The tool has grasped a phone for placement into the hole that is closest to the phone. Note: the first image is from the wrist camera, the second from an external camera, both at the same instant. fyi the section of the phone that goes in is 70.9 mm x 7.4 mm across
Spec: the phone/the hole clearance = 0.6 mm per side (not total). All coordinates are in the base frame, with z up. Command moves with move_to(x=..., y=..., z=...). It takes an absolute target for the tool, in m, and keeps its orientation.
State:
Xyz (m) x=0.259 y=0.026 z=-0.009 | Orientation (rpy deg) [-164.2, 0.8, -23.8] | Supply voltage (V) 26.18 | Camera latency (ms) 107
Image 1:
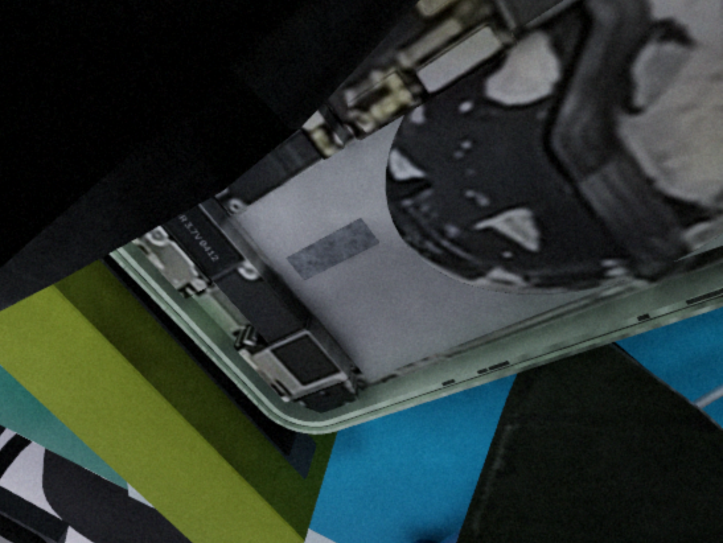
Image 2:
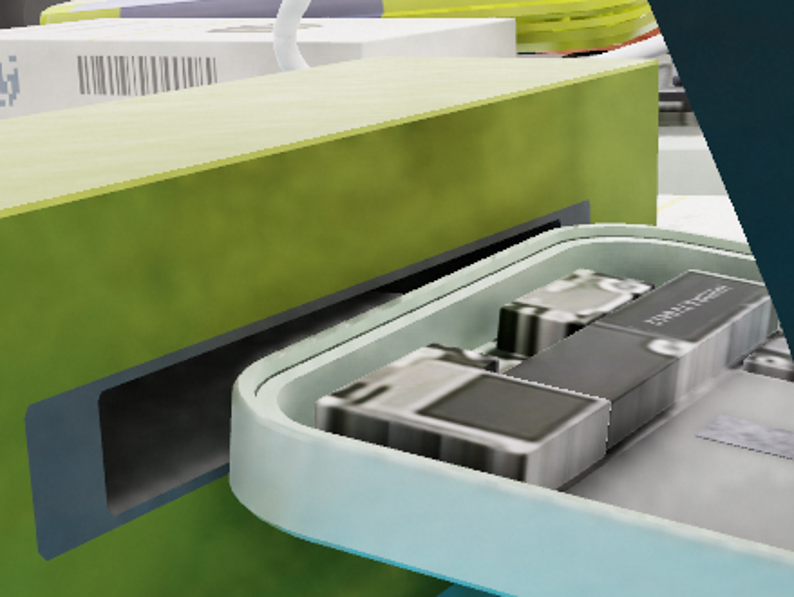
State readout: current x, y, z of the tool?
x=0.259 y=0.026 z=-0.009
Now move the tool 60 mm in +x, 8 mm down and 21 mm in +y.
move_to(x=0.319, y=0.047, z=-0.017)
